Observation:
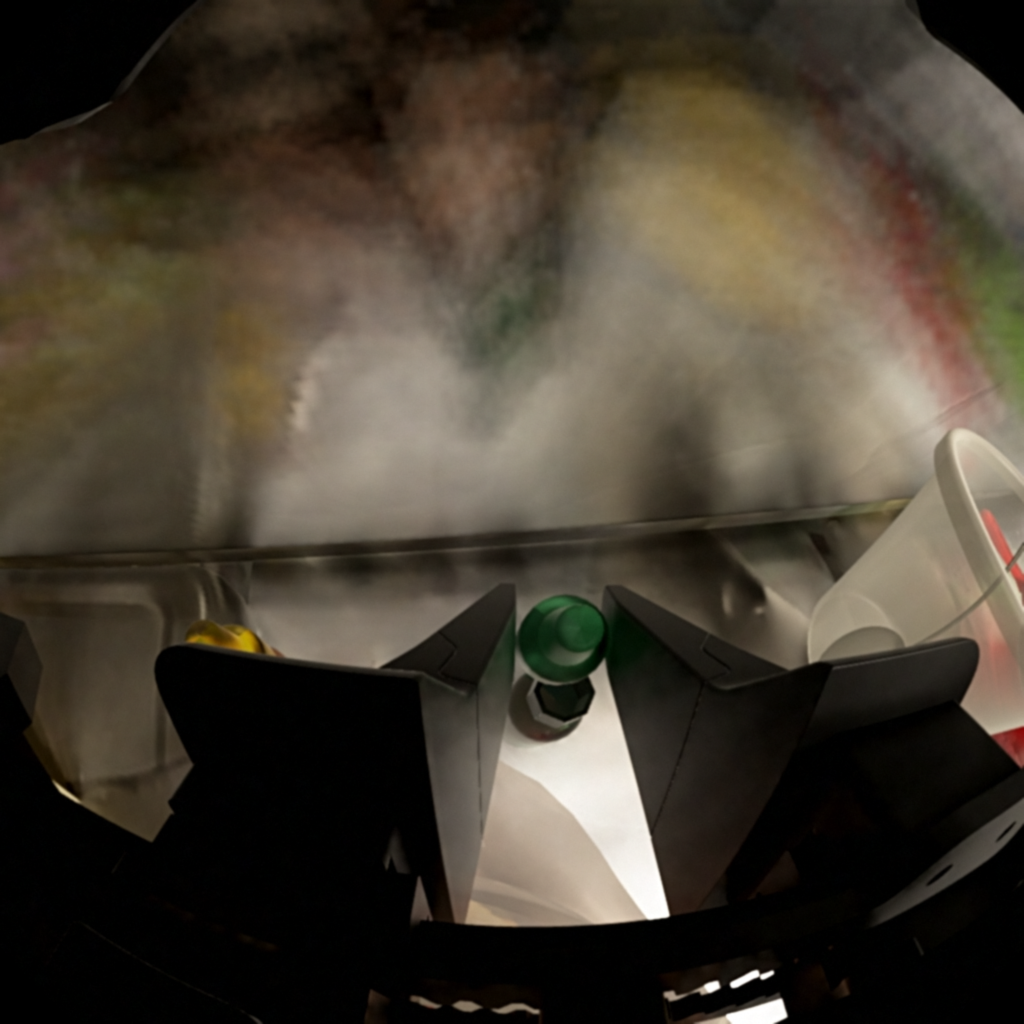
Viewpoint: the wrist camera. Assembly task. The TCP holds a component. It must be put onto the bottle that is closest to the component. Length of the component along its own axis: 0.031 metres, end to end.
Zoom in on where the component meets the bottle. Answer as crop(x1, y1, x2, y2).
crop(400, 500, 680, 780)
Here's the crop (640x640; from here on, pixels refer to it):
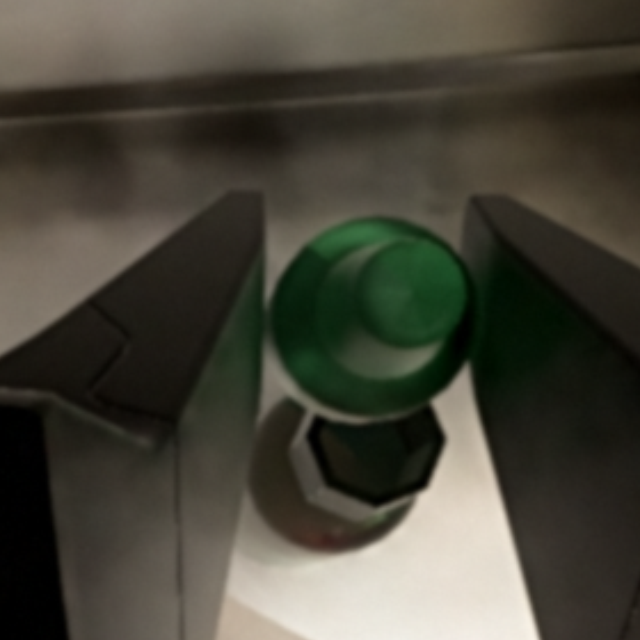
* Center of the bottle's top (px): [376, 437]
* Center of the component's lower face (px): [359, 328]
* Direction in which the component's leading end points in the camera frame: [0.01, 0.38, 0.92]
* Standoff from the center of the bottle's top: 7.5 mm
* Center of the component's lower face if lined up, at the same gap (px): [393, 423]
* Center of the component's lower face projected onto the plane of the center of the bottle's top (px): [344, 347]

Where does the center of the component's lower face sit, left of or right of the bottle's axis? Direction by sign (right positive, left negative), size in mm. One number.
-3.3

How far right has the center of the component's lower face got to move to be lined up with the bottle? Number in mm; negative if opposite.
3.3

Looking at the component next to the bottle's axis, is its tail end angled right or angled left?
Left

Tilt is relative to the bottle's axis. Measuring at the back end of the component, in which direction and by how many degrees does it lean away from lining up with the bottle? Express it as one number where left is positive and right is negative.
+7.9°

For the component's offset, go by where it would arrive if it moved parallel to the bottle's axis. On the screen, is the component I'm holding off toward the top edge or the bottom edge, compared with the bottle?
top

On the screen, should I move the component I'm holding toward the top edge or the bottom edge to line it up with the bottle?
bottom

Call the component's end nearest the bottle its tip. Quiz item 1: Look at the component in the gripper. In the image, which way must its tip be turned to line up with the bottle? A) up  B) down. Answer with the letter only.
B
